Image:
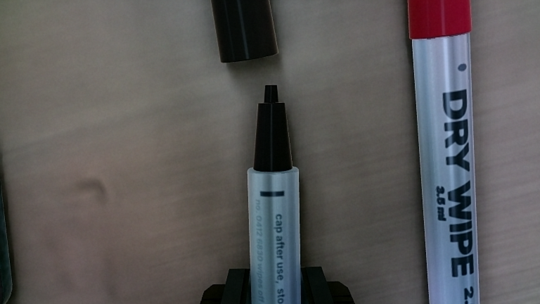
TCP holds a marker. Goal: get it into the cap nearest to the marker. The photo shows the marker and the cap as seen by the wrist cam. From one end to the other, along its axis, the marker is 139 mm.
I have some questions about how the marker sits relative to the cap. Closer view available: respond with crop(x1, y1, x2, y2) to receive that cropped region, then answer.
crop(140, 0, 350, 210)
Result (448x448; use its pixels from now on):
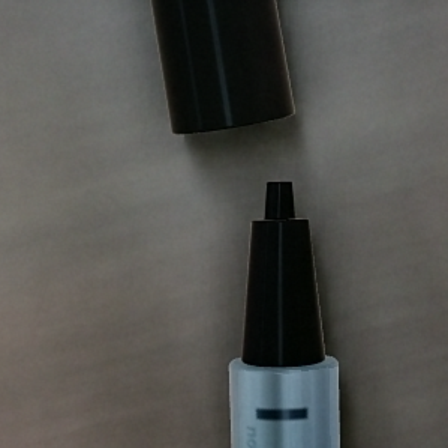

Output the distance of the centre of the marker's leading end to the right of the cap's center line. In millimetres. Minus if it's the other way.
4.8

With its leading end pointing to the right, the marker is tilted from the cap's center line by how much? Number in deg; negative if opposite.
8

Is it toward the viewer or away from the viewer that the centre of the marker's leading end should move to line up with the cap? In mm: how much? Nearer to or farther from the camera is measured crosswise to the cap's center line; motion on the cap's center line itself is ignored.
Can't tell exactly from this view: probably between 12.0 mm toward and 3.0 mm away. I'd look again from closer, or from another side.

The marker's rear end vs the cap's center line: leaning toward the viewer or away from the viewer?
toward

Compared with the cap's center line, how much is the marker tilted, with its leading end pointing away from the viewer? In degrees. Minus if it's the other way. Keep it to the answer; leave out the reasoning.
7

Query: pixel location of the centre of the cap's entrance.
(233, 124)

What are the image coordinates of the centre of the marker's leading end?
(279, 181)

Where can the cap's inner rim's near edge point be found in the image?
(233, 127)

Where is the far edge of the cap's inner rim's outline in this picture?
(234, 121)

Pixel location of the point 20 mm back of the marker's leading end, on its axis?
(282, 326)

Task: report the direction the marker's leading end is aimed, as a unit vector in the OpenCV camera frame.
[-0.02, -0.99, -0.13]

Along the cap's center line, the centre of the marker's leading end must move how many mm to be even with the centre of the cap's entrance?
8.8 mm

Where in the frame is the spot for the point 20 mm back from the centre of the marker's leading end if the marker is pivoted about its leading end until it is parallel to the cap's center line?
(301, 321)

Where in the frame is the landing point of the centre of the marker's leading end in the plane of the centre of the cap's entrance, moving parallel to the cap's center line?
(268, 117)
